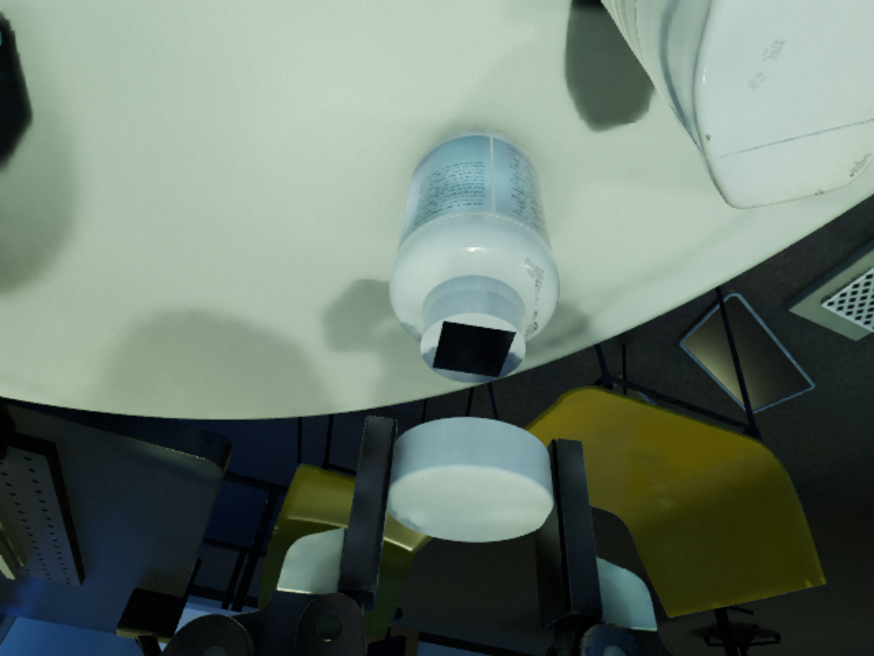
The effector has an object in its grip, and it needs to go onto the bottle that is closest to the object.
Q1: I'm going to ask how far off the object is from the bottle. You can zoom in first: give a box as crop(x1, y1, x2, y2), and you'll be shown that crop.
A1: crop(330, 240, 650, 560)
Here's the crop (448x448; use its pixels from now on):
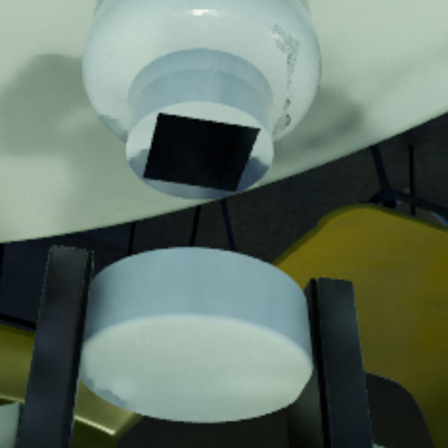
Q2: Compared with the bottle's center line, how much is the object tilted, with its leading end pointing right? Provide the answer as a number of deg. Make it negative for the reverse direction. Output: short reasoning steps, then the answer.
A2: Leading end at (194, 310)
10 mm back along its center line: (193, 364)
If it were straight, that would be at (193, 364)
The difference has a component of 0.1 px left
At about 5.97 px/mm, that's 0.1 / 5.97 = 0.0 mm
Its tail end leans asin(0.0 / 10) = 0° that way
Final answer: 0
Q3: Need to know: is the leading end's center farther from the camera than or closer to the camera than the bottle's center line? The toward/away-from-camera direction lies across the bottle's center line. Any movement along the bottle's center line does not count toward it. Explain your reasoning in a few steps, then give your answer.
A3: Leading end at (194, 310), bottle at (199, 154)
Gap along the axis ≈ 35.4 mm
Pushed straight on, it lands at (196, 161)
Its miss has a component of 6.7 px farther from the camera
Scale that way ≈ 3.12 px/mm
Offset = 6.7 / 3.12 = 2.1 mm
Final answer: farther
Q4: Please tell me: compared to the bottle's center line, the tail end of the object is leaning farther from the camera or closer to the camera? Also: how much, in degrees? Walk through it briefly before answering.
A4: Leading end at (194, 310)
10 mm back along its center line: (193, 364)
If it were straight, that would be at (193, 364)
The difference has a component of 0.0 px farther from the camera
At about 2.67 px/mm, that's 0.0 / 2.67 = 0.0 mm
Its tail end leans asin(0.0 / 10) = 0° that way
Final answer: 0°
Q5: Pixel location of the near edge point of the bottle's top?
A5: (200, 100)
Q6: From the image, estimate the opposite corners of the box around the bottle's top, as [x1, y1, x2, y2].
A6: [126, 101, 272, 199]
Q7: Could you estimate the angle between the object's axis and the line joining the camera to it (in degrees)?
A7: 61
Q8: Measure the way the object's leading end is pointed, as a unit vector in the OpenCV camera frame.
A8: [0.06, -0.71, 0.70]
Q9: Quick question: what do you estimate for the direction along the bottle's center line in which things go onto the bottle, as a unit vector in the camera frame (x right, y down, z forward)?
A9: [0.06, -0.71, 0.70]
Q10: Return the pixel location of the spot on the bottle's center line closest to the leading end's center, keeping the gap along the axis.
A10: (197, 304)
